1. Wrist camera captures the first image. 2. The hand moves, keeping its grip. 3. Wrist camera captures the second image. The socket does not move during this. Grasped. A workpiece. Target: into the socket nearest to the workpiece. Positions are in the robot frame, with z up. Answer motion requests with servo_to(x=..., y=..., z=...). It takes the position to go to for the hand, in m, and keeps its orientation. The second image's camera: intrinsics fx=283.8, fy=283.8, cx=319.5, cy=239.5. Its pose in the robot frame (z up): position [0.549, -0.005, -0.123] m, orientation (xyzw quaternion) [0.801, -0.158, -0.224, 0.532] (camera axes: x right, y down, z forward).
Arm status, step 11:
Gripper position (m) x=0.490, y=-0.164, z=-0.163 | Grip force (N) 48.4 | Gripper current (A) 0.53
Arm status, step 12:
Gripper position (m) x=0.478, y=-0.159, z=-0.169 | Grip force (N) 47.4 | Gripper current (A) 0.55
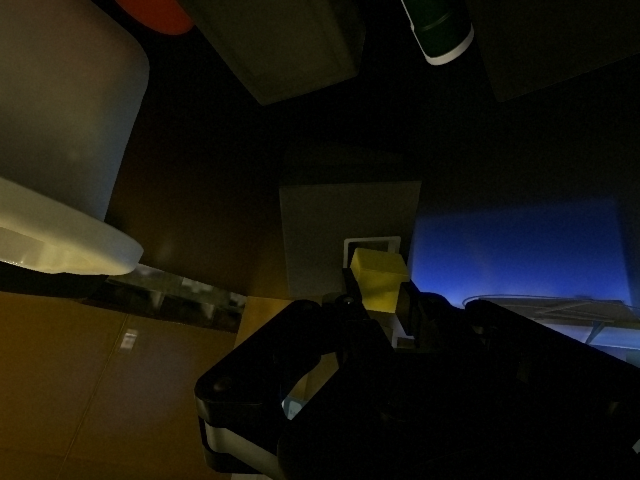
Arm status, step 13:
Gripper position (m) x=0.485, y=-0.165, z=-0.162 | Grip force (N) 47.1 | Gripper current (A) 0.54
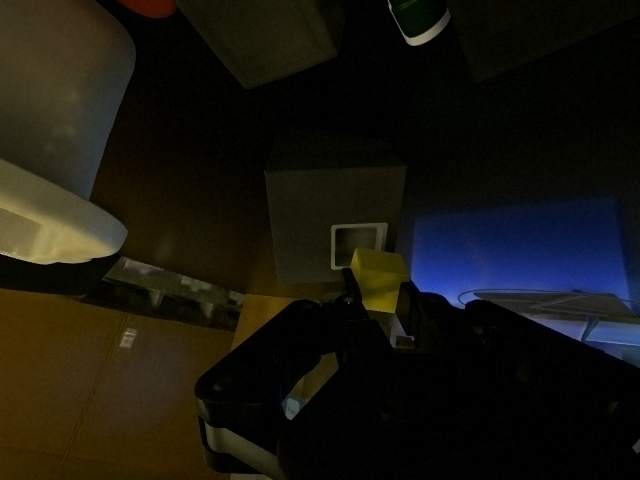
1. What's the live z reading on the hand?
-0.162 m

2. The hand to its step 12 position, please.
servo_to(x=0.478, y=-0.159, z=-0.169)

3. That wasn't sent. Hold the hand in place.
servo_to(x=0.485, y=-0.165, z=-0.162)
